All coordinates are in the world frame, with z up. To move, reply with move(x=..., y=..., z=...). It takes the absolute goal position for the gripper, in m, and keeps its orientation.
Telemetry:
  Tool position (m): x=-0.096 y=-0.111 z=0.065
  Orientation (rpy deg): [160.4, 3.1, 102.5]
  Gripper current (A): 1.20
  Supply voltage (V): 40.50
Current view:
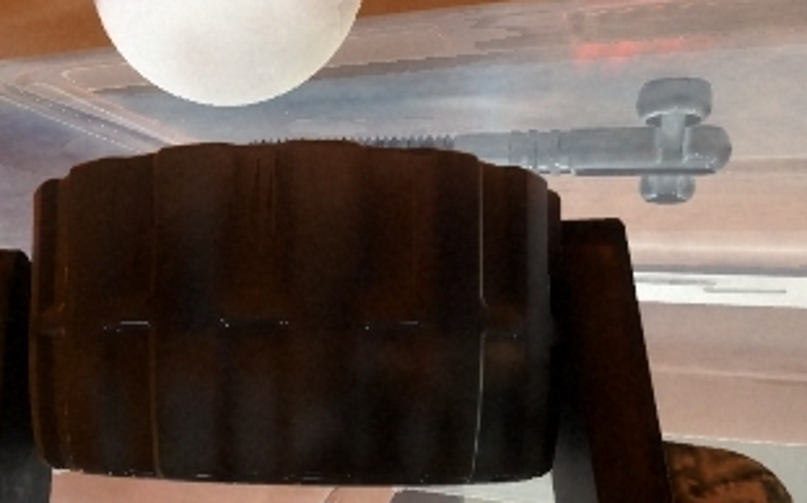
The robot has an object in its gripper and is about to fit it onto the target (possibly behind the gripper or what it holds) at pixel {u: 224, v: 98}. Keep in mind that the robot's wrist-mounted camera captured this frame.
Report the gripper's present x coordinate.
-0.096
